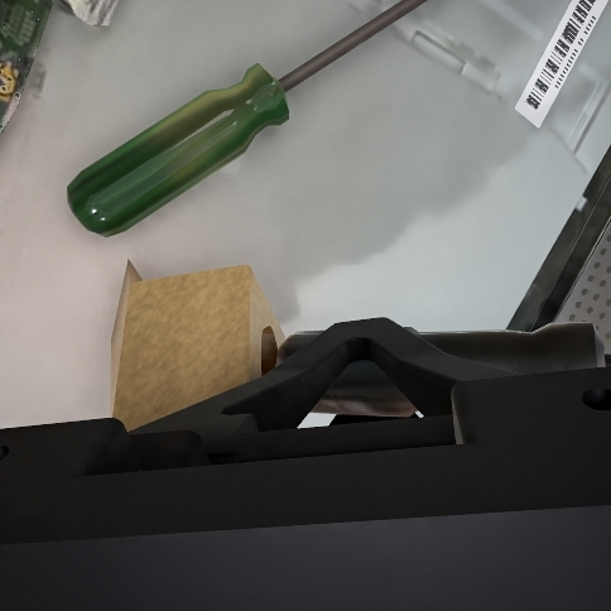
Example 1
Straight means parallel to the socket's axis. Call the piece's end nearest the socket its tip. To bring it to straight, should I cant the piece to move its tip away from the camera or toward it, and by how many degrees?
Tip toward the camera, 11°
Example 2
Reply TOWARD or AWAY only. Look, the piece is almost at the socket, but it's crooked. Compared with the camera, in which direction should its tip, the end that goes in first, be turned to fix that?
TOWARD
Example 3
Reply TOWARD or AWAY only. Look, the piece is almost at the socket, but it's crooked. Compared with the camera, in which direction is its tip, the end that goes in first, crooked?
AWAY
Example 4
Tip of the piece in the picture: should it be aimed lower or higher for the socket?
lower
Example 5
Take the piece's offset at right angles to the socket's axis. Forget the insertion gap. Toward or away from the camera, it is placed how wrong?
Too far away from the camera
